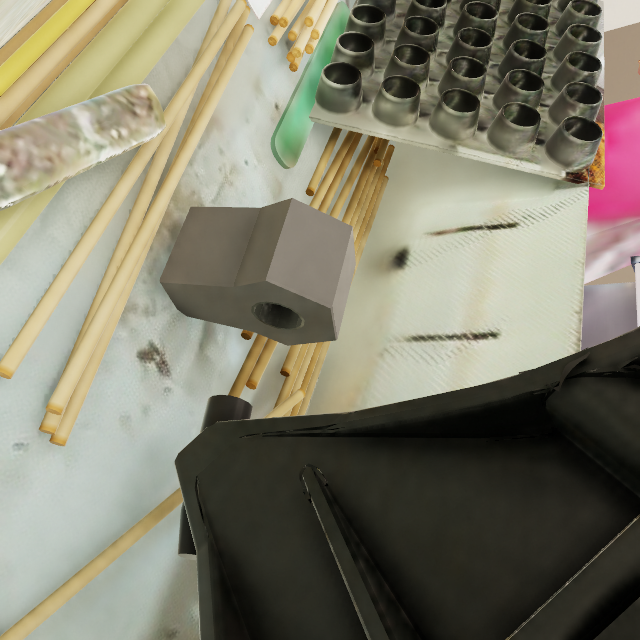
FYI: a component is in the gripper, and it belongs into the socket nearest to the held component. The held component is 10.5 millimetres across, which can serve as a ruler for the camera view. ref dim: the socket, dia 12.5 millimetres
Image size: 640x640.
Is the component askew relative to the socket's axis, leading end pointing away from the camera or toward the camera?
away
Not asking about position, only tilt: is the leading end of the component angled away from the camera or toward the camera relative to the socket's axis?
away
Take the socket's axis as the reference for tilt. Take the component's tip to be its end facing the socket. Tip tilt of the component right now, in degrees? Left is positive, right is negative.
+5°
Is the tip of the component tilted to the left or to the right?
The tip is tilted to the left.
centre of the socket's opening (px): (277, 316)
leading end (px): (230, 404)
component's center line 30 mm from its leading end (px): (199, 540)
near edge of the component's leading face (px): (232, 395)
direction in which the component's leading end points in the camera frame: [0.12, -0.84, 0.52]
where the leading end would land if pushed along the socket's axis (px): (259, 312)
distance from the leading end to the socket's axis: 4.6 mm
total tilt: 7°
